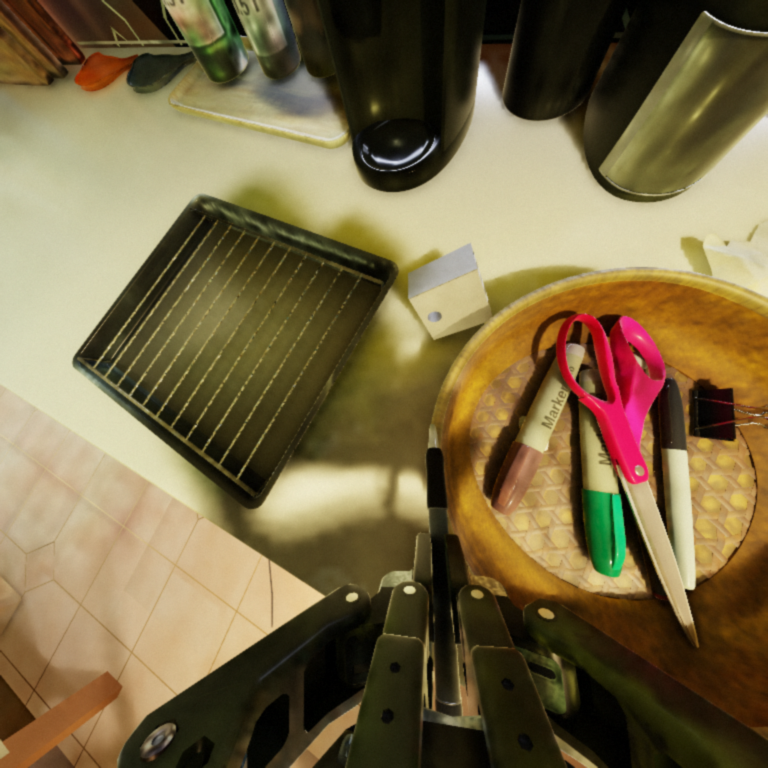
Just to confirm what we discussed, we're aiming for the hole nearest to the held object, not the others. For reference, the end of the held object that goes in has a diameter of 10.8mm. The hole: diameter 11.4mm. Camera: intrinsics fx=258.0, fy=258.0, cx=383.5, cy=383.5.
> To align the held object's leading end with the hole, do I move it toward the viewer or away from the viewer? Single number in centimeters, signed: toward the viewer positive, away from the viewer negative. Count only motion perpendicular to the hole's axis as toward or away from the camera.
0.26

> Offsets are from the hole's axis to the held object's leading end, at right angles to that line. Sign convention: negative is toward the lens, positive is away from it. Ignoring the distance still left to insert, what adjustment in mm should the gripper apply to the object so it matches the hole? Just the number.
-2.6

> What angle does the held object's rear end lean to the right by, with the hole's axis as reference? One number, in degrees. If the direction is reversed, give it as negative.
0

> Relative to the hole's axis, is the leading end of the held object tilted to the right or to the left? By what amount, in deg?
0°

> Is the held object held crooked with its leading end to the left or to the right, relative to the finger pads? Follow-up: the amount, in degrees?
0°

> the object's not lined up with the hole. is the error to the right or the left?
to the left

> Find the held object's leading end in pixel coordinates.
(432, 424)

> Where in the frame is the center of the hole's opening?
(434, 316)

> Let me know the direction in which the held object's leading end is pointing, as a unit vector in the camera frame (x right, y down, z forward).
[0.04, -0.85, 0.53]

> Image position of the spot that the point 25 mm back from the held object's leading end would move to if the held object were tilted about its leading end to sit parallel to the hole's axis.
(435, 464)

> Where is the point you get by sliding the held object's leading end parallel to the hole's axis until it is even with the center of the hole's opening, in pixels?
(425, 320)

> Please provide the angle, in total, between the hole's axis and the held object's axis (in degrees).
1
